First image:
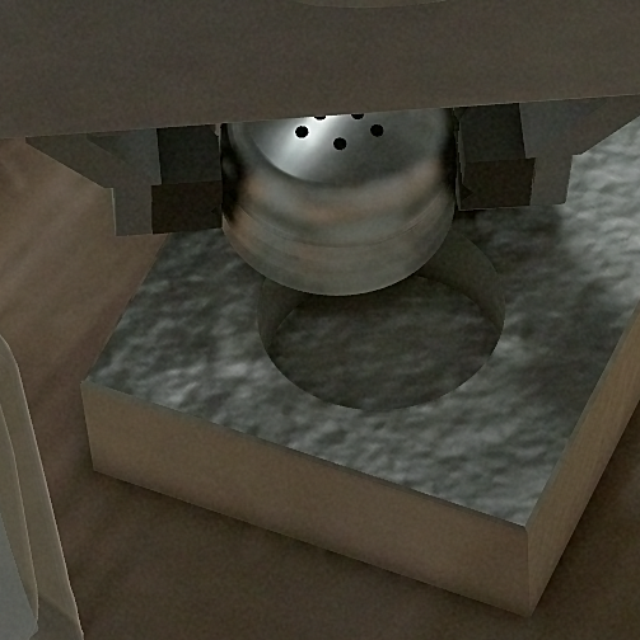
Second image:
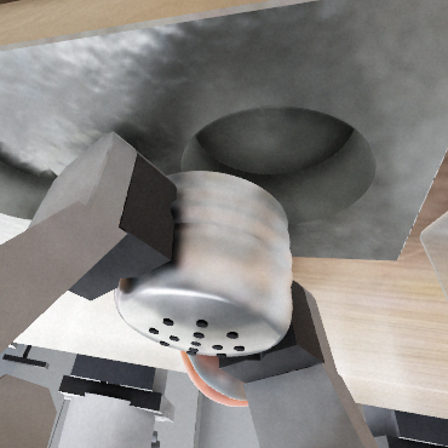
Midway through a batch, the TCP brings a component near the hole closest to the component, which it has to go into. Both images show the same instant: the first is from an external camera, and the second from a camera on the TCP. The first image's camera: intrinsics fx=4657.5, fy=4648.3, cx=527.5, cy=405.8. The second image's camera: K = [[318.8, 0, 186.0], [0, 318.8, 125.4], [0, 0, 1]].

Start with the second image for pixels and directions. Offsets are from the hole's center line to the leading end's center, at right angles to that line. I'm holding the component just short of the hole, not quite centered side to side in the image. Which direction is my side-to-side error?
Leftward.
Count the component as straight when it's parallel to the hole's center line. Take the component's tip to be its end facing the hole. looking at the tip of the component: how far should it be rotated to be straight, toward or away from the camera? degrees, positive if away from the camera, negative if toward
-5°
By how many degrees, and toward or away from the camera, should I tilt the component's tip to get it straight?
5 degrees, toward the camera.
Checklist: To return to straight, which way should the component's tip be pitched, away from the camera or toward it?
The tip should be pitched 5° toward the camera.
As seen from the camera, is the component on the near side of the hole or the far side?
far
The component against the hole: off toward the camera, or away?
away
